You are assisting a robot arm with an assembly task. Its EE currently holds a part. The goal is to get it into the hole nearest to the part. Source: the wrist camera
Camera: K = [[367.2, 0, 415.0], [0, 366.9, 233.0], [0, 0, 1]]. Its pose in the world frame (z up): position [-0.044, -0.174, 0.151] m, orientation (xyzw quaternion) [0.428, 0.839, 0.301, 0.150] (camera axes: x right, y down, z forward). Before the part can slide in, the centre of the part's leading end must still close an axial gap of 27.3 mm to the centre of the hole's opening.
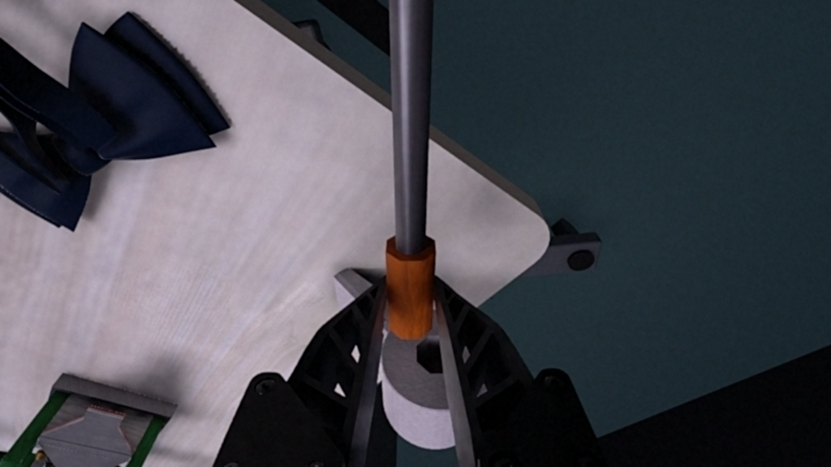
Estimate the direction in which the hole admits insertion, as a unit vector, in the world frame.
[0.82, 0.57, 0.00]
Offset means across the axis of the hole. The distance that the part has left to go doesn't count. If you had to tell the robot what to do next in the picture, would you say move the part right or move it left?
I'd say move it right.
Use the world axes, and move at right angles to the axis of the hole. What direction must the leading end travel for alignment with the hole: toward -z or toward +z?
-z
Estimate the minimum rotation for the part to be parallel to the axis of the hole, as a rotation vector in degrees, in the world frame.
[-2, 3, -1]
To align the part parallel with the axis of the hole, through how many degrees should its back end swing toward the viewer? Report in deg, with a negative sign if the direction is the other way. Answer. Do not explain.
4
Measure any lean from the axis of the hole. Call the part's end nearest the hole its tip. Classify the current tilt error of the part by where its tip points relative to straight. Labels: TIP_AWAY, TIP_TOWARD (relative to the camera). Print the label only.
TIP_TOWARD
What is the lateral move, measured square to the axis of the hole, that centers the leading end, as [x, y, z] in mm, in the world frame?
[-7.3, 10.5, -3.4]
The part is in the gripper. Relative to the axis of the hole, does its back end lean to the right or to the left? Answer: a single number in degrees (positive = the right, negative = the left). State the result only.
-1
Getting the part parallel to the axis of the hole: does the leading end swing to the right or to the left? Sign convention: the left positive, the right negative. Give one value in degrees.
1
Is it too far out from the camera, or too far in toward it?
Too far in toward the camera, 4 mm.
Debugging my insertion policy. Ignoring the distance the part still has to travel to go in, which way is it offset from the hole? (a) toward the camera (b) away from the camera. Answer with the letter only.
a
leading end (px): [410, 322]
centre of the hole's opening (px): [437, 353]
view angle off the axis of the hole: 33°
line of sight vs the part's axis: 41°
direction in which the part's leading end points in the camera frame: [-0.01, 0.82, 0.58]
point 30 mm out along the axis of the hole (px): [442, 311]
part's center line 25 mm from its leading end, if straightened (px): [411, 279]
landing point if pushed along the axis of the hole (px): [409, 360]
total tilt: 4°
